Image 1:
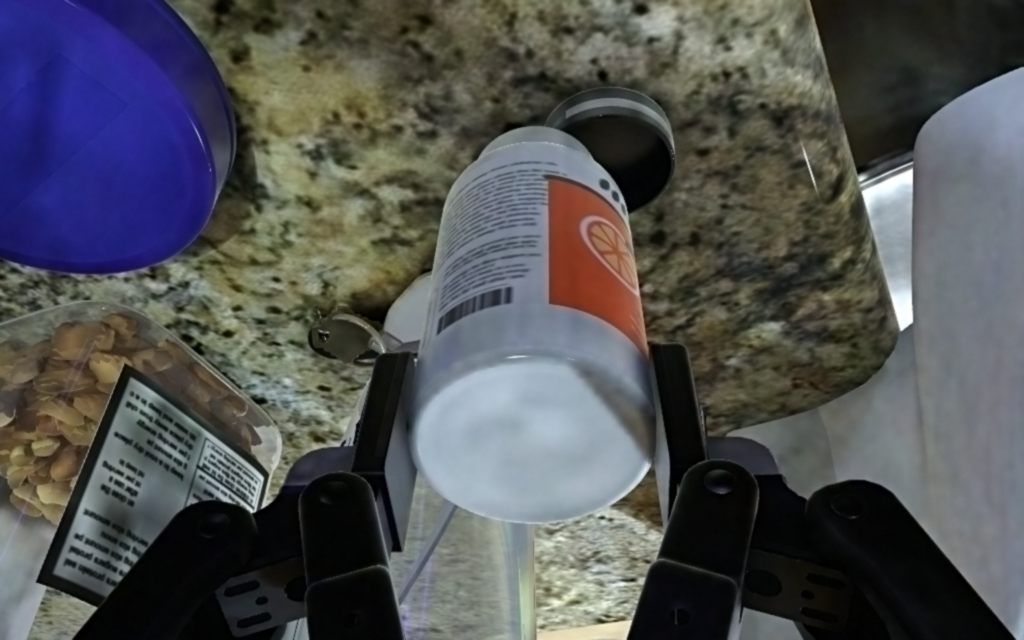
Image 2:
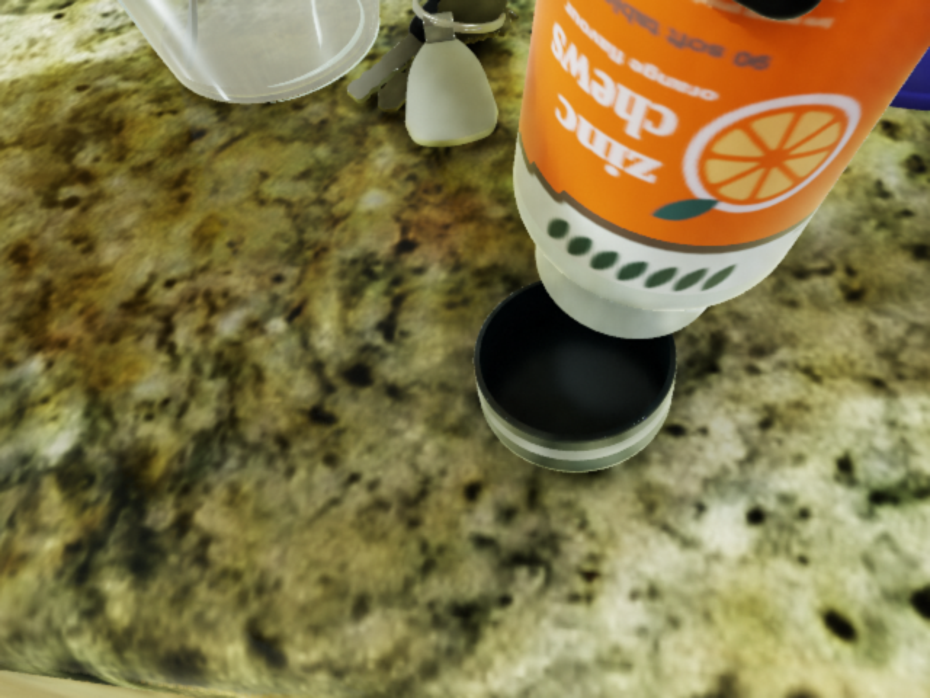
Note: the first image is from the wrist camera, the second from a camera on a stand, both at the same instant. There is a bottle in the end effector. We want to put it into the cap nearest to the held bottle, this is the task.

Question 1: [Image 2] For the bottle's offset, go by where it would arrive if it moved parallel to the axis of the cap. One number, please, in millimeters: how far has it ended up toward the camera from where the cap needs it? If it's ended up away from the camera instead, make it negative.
-18.5 mm
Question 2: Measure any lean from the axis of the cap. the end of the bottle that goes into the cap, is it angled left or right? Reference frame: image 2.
left
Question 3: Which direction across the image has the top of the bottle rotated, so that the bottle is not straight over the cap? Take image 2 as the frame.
Right
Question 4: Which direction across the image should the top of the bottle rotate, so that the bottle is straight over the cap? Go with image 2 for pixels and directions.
Left
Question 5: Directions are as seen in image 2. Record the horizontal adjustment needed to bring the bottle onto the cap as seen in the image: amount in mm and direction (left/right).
10.1 mm left
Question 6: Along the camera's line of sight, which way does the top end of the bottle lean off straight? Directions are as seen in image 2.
Toward the camera
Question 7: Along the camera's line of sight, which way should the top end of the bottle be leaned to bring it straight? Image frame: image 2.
Away from the camera
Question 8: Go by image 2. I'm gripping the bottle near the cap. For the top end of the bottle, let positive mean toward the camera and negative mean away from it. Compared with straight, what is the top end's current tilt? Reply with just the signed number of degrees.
6.3
